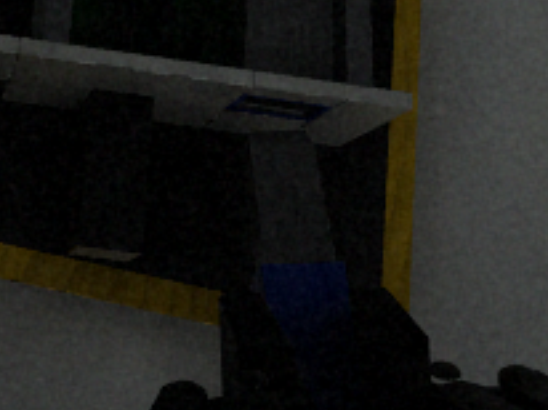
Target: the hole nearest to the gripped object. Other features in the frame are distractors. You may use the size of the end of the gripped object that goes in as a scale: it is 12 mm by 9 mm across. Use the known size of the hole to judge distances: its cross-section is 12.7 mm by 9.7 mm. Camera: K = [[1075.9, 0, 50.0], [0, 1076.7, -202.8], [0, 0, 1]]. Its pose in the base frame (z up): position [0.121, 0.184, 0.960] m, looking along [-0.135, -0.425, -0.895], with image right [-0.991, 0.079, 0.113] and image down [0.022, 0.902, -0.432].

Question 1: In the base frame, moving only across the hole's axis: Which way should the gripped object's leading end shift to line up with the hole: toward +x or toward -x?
-x
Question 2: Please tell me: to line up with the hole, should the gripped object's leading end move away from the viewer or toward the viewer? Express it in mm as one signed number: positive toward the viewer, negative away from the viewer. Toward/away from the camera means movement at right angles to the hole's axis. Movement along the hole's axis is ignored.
-3.3
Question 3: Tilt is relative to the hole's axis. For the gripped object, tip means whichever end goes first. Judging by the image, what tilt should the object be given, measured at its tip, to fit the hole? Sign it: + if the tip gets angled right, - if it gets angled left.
9°
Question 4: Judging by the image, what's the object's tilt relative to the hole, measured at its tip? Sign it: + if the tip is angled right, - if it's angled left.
-9°
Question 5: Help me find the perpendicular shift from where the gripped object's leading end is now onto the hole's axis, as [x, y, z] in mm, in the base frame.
[-1.5, 0.4, -2.9]
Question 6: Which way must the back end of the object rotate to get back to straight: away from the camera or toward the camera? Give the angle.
Away from the camera, 6°
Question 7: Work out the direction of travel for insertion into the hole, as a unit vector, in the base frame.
[-0.19, -0.98, -0.04]
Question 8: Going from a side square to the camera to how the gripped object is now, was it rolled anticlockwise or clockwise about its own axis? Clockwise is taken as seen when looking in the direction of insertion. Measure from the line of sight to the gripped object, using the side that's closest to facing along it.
Clockwise
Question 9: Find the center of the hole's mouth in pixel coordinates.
(278, 108)
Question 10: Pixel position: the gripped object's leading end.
(274, 136)
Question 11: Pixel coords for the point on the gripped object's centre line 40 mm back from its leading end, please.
(313, 382)
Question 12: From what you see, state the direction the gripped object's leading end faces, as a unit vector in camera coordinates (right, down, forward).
[-0.03, -0.80, 0.59]
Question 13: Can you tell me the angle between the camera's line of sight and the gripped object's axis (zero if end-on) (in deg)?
72 deg
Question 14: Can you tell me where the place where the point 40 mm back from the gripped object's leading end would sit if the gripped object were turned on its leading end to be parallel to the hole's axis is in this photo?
(272, 384)
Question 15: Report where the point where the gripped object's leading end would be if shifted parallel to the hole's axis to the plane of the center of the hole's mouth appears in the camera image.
(274, 104)
